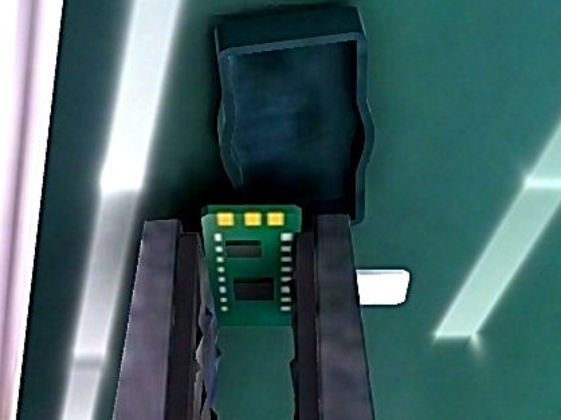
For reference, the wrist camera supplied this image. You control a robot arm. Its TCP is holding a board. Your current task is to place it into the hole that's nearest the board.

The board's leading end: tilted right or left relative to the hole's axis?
Right

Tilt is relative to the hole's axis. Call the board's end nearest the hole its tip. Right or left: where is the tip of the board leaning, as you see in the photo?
right

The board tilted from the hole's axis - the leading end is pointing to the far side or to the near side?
Near side

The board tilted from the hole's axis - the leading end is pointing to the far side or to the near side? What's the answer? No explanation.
Near side

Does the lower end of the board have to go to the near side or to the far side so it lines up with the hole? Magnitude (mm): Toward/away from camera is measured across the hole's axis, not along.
18 mm to the near side

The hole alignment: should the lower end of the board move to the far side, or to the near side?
Near side
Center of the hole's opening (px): (297,145)
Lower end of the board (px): (253,265)
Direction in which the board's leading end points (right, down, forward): [0.00, -0.73, 0.69]
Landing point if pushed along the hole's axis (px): (251,248)
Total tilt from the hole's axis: 9 degrees
